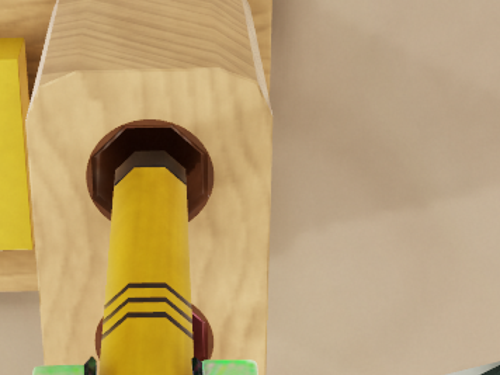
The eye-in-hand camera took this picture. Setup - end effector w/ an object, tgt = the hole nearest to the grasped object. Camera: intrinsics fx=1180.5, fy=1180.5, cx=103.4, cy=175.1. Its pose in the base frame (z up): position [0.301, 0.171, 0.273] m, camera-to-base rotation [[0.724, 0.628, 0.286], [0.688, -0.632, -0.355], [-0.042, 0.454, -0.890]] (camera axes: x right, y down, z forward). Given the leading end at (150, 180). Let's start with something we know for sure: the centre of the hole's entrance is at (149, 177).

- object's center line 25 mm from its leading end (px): (149, 246)
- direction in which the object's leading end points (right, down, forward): [0.04, -0.44, 0.90]
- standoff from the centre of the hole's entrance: 4.0 mm
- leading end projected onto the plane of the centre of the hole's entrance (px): (150, 170)
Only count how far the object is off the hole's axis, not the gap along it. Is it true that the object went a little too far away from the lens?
No
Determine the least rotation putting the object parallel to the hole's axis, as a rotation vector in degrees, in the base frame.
[1, 1, 0]
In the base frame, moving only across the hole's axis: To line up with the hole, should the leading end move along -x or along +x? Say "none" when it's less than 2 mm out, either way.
none
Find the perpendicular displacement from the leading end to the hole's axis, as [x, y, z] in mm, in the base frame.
[0.9, -1.2, 0.0]
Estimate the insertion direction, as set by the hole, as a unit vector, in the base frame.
[0.00, 0.00, -1.00]
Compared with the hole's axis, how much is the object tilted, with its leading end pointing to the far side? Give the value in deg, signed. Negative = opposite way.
1
